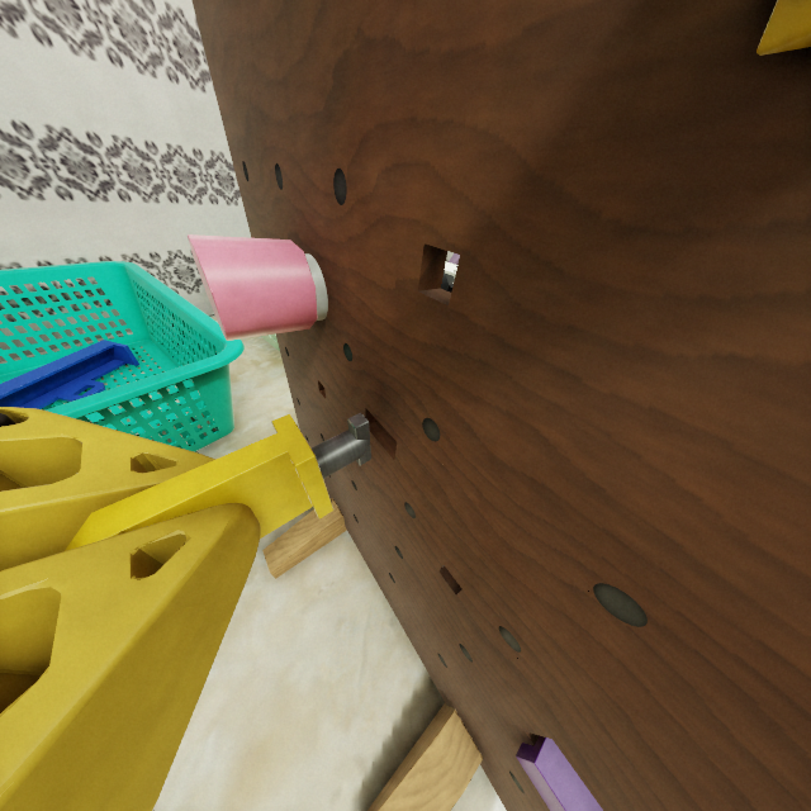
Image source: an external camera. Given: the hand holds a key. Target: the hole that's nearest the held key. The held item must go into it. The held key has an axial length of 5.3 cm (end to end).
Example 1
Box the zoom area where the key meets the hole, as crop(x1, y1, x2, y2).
crop(200, 310, 480, 590)
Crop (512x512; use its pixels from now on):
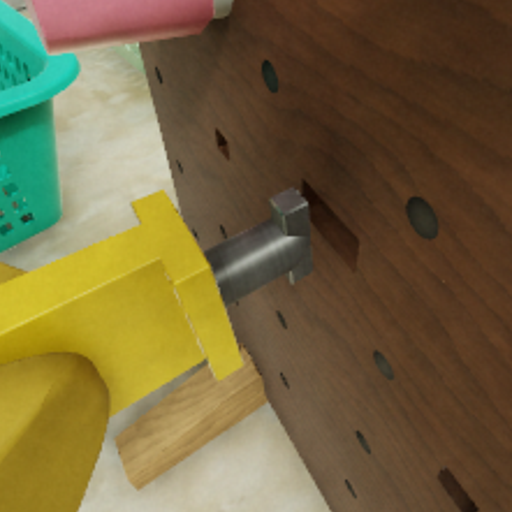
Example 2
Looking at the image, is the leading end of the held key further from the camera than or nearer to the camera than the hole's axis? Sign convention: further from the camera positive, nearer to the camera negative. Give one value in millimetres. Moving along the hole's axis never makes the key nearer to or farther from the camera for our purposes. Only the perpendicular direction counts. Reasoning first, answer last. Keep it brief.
Leading end at (304, 231), hole at (328, 224)
Gap along the axis ≈ 9.3 mm
Pushed straight in, it lands at (355, 207)
Its miss has a component of 31.7 px nearer to the camera
Scale that way ≈ 2.53 px/mm
Offset = 31.7 / 2.53 = 12.5 mm
So: -12.5
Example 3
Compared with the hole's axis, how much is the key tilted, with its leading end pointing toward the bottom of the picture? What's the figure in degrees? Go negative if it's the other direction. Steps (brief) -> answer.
Leading end at (304, 231)
20 mm back along its center line: (167, 304)
If it were straight, that would be at (164, 297)
The difference has a component of 7.0 px toward the bottom of the picture
At about 8.07 px/mm, that's 7.0 / 8.07 = 0.9 mm
Its back end leans asin(0.9 / 20) = 3° that way, so its leading end points toward the top of the picture
So: -3
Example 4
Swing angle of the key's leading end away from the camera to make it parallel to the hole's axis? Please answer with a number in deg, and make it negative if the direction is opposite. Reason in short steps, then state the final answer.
If it were straight, the key would be seen about 70° from end-on
It's seen about 73° from end-on
Its back end leans 73 - 70 = 3° further from the camera, so its leading end points nearer to the camera
So: 3
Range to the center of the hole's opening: 8.2 cm
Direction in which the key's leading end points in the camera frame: [0.79, -0.39, 0.48]
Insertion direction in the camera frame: [0.78, -0.34, 0.52]
